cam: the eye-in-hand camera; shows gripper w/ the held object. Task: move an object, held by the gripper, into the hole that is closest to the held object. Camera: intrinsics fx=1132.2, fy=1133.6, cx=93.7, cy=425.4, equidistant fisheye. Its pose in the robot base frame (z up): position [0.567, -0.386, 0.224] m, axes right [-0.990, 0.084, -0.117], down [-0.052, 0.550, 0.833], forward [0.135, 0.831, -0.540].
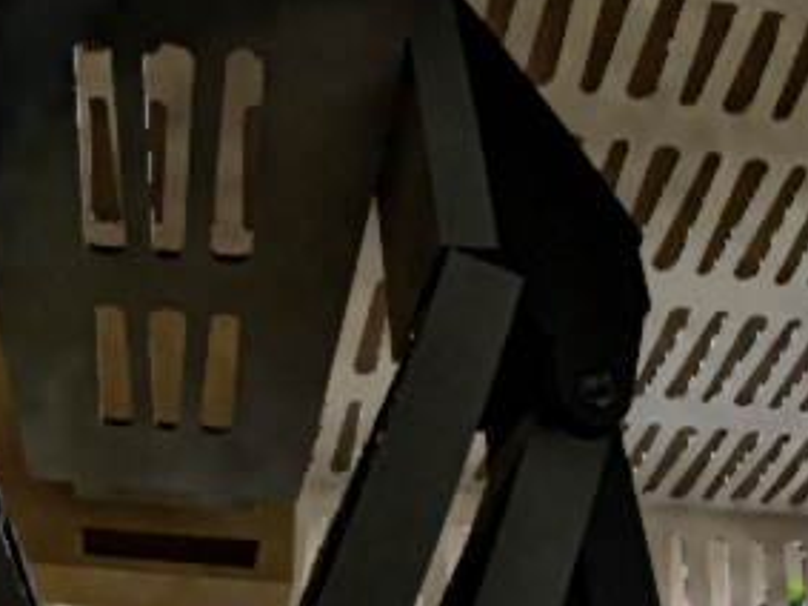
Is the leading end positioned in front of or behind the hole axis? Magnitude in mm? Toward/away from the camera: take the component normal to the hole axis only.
Behind, 5.0 mm
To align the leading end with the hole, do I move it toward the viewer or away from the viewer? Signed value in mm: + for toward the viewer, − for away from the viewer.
+5.0
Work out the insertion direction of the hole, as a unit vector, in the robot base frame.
[0.04, 1.00, 0.00]
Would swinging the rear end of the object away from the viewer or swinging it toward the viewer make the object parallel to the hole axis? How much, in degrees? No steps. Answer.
Away, 5°
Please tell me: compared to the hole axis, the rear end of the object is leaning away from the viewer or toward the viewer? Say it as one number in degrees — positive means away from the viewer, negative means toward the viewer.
-5
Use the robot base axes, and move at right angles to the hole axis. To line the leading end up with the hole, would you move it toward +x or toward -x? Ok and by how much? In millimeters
-x, 0.7 mm
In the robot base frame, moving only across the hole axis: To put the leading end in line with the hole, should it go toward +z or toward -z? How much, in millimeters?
+z, 4.9 mm
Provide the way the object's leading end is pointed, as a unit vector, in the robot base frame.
[0.04, 1.00, -0.08]
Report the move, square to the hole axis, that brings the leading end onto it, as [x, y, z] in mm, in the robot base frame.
[-0.7, 0.0, 4.9]
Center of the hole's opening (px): [168, 547]
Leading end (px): [168, 492]
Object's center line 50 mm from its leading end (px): [170, 367]
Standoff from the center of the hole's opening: 15.7 mm
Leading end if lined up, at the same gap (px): [169, 513]
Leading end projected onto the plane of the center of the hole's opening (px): [167, 527]
